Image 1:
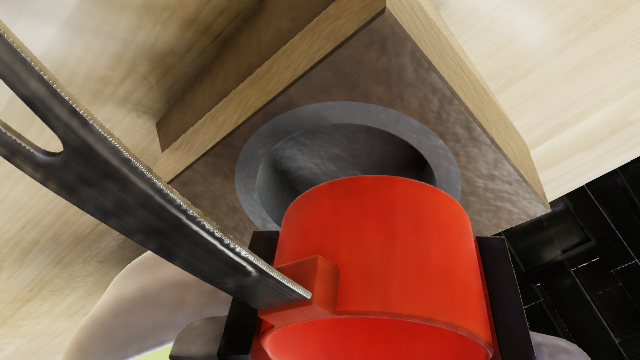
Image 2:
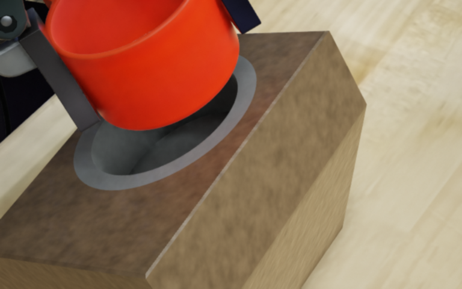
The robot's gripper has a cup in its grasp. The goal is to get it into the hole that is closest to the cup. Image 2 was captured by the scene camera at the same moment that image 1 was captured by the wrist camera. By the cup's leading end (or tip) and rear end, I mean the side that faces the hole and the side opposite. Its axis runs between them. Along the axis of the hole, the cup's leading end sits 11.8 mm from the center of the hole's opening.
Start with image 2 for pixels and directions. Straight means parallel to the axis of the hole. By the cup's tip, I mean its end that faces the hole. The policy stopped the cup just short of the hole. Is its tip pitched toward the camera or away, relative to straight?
Its tip is pitched away from the camera.
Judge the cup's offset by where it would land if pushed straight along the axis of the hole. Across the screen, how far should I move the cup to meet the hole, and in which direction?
9 mm to the left
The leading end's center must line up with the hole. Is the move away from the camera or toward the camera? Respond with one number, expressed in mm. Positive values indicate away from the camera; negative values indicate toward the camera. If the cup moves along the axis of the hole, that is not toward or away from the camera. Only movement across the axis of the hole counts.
0
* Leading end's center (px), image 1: (374, 225)
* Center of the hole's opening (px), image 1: (344, 195)
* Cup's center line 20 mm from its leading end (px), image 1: (373, 293)
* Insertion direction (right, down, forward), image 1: [0.10, -0.69, 0.72]
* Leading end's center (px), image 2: (169, 75)
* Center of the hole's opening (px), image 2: (163, 117)
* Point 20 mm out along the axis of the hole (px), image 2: (134, 70)
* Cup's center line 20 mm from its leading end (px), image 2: (143, 31)
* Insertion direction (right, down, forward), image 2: [0.44, 0.73, 0.52]
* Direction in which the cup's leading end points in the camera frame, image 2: [0.39, 0.66, 0.64]
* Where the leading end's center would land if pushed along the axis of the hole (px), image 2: (186, 103)
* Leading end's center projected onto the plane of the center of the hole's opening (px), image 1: (374, 195)
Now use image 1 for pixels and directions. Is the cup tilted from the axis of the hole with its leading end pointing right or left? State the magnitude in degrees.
1° left
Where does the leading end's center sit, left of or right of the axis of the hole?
Right
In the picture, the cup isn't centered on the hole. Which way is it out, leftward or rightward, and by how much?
Rightward, 9 mm
